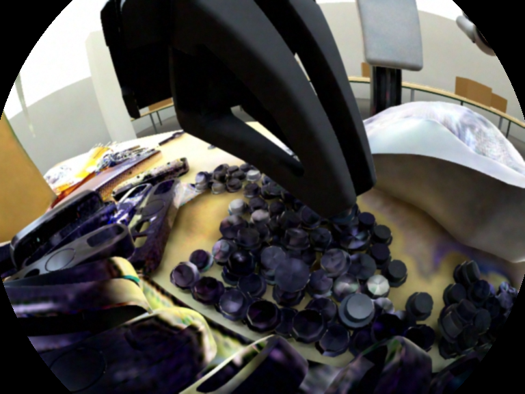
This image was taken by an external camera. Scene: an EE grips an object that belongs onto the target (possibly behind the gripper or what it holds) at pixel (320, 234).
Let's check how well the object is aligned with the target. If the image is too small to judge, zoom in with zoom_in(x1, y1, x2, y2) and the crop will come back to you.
zoom_in(270, 170, 400, 300)
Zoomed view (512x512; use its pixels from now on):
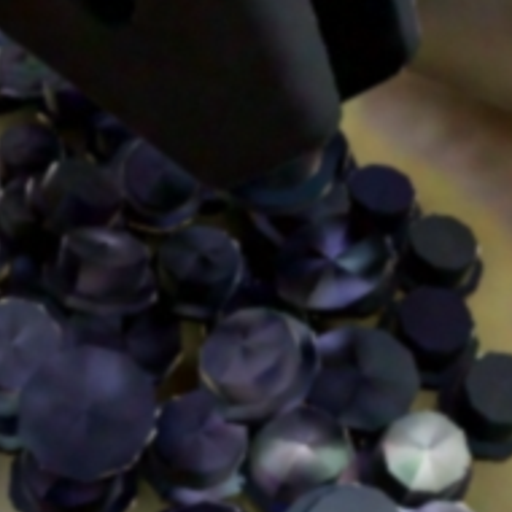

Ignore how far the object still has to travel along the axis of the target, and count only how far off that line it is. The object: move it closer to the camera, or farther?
Farther

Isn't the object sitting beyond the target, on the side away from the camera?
No

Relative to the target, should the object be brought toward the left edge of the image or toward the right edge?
It should be brought toward the left edge.

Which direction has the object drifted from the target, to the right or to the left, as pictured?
It has drifted to the right.

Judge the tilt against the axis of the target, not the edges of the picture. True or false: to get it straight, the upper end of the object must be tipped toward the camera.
False

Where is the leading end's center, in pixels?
(263, 157)

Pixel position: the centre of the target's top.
(200, 252)

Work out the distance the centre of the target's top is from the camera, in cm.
8.8 cm

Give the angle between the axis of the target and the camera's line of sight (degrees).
41.6

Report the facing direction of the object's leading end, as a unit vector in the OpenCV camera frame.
[0.08, 0.74, 0.67]

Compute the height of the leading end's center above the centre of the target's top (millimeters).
21.9

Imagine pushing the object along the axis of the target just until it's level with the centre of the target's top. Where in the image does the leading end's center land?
(240, 309)

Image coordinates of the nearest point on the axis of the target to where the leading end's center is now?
(210, 100)
